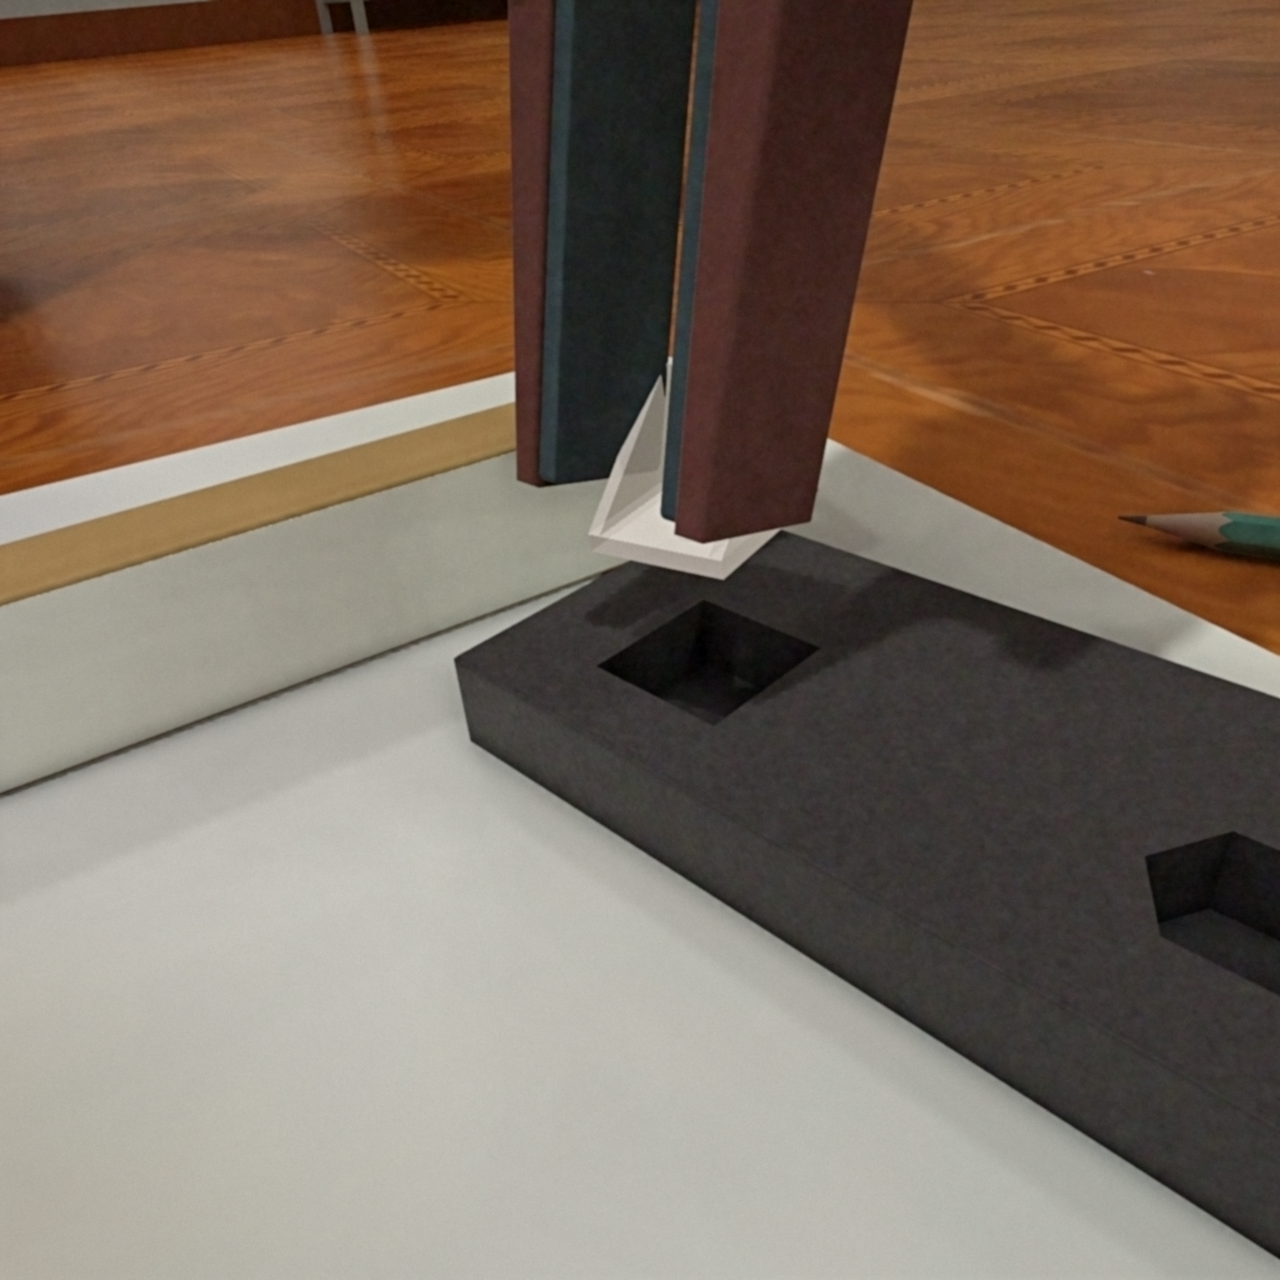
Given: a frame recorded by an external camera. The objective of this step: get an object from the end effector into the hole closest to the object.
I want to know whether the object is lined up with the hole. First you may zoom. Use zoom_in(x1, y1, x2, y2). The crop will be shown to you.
zoom_in(530, 380, 1000, 850)
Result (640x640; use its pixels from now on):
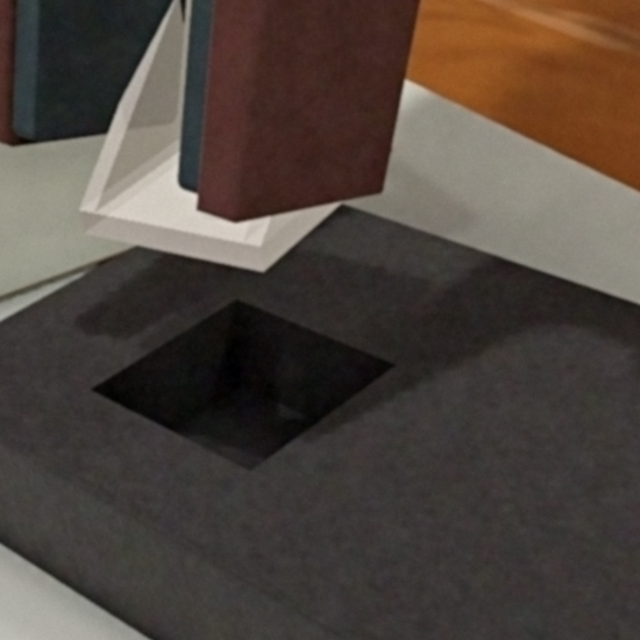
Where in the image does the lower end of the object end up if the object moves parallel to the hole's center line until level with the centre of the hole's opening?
(238, 341)
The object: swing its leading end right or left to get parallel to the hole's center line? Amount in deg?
Left, 3.8 deg
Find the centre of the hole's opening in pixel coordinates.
(243, 377)
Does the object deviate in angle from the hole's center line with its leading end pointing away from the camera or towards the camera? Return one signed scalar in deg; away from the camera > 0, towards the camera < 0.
-0.7
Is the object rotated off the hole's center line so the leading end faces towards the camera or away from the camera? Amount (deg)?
Towards, 0.7 deg
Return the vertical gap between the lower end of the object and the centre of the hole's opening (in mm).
17 mm
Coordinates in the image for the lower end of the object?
(231, 202)
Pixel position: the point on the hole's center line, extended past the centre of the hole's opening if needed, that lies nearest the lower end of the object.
(236, 234)
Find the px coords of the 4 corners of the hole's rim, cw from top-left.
(90, 389), (236, 299), (396, 365), (250, 471)
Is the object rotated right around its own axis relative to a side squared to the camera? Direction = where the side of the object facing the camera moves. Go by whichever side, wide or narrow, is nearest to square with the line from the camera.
No
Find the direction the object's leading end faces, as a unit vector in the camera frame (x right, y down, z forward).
[0.14, 0.84, 0.52]
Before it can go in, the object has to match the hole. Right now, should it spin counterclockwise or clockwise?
clockwise
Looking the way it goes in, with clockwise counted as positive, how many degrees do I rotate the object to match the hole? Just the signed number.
+8.9
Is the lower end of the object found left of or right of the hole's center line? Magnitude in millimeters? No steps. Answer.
0 mm
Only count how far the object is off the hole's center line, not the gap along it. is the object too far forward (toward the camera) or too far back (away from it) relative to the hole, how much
too far back, 7 mm
